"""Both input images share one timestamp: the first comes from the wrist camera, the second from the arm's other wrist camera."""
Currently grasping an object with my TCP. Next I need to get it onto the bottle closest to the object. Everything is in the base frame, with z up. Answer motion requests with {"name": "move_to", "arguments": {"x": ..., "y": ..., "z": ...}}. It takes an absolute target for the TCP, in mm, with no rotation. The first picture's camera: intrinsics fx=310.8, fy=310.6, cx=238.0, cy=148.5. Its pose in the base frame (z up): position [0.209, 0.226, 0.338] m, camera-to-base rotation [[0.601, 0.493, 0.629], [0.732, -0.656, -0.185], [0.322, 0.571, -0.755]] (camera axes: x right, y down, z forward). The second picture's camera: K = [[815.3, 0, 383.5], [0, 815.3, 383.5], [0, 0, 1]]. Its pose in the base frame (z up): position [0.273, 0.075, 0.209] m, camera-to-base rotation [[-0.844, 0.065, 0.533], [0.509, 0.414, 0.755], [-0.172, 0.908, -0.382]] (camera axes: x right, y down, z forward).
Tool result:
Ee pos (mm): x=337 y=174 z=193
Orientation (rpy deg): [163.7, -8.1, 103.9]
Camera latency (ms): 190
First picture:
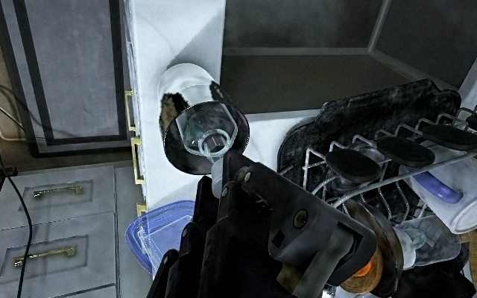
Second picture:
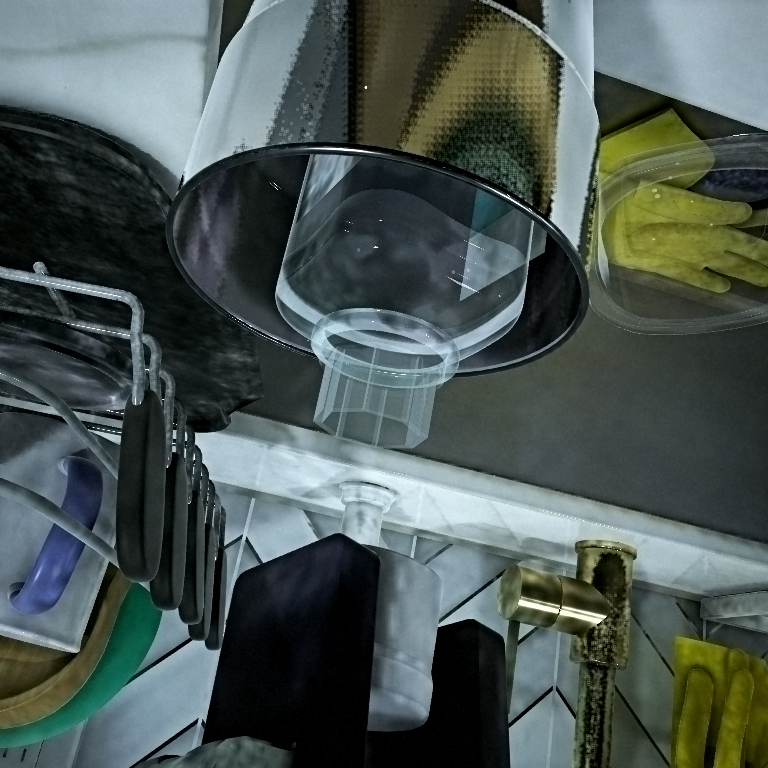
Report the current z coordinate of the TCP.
193
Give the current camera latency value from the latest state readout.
190 ms
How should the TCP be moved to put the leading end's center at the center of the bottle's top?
{"name": "move_to", "arguments": {"x": 340, "y": 172, "z": 171}}
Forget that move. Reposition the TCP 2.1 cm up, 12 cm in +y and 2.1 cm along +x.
{"name": "move_to", "arguments": {"x": 358, "y": 294, "z": 214}}
